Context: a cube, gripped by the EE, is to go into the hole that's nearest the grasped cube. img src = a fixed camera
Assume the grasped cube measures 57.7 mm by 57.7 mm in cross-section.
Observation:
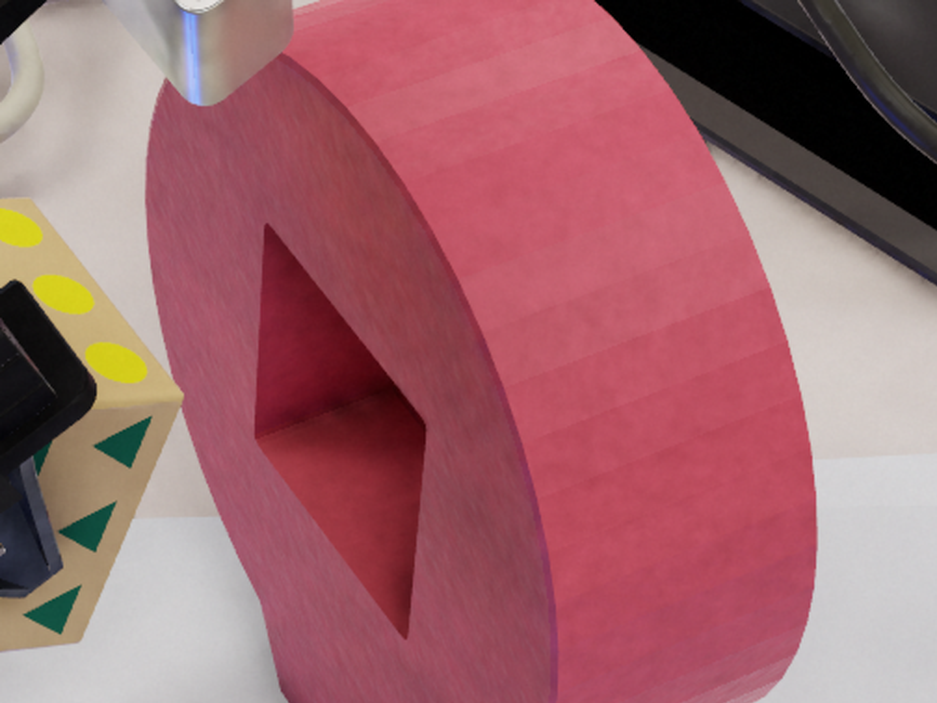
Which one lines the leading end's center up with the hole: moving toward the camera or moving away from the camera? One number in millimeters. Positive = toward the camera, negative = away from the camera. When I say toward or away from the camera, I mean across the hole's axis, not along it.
-3.4
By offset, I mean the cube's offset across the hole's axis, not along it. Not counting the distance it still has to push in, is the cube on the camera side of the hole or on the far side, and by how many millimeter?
On the camera side, 3.4 mm.
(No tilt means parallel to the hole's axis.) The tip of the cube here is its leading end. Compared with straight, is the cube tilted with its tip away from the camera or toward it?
It's tilted with its tip away from the camera.
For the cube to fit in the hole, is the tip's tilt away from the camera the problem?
Yes
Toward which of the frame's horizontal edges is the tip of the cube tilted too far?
Toward the bottom edge
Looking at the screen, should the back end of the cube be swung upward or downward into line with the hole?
downward
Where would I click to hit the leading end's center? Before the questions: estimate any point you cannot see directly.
(58, 419)
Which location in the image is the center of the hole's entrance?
(336, 432)
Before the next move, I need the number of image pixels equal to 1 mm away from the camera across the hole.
2.0
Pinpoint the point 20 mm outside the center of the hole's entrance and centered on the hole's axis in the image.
(240, 468)
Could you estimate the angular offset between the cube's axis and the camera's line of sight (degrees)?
56 degrees
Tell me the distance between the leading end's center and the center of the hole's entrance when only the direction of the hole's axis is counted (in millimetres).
50.5 mm
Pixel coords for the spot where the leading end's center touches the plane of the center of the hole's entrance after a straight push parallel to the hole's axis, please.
(305, 329)
